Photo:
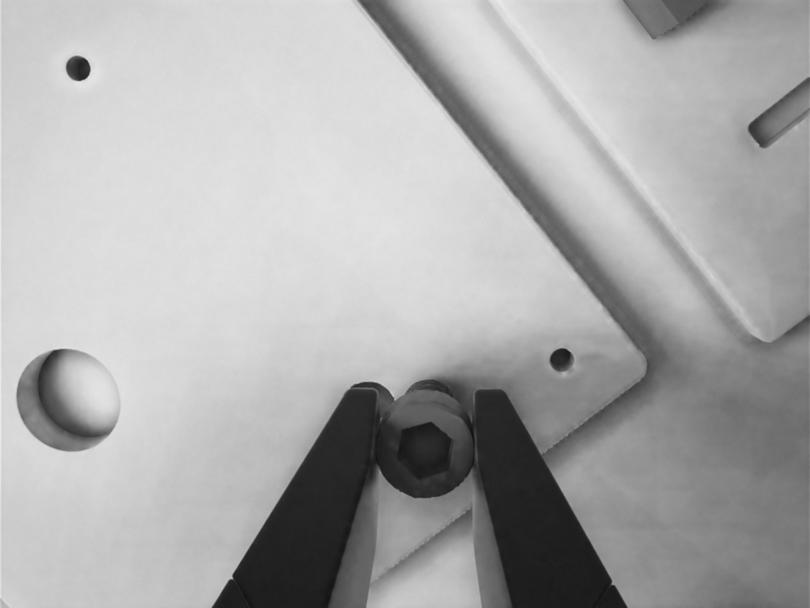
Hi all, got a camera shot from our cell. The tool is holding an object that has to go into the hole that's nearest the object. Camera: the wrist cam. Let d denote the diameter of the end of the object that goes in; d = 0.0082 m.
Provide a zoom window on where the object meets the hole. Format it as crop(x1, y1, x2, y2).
crop(280, 320, 550, 590)
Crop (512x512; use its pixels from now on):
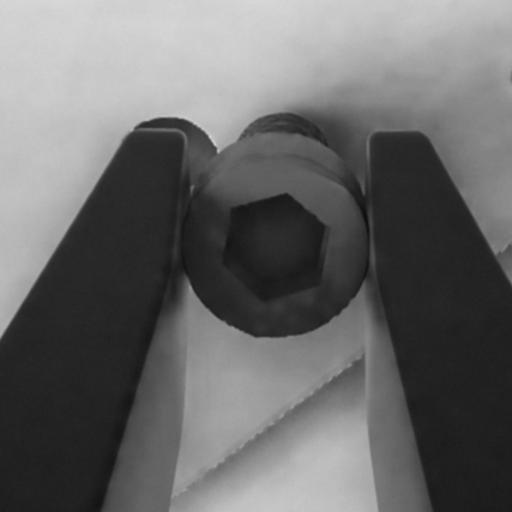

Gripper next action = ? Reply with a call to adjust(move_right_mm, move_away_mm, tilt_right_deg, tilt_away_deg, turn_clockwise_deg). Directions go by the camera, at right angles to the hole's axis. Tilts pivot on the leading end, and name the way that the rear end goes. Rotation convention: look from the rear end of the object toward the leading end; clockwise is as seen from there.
adjust(-9.2, 3.1, 0, 4, 0)
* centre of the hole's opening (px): (167, 168)
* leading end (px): (281, 160)
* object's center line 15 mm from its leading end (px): (278, 202)
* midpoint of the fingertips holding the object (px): (275, 175)
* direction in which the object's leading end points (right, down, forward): [0.04, -0.10, 0.99]
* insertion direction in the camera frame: [0.05, -0.16, 0.99]

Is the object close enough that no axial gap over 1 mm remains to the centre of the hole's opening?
yes
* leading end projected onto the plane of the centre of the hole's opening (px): (281, 158)
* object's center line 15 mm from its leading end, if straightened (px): (276, 214)
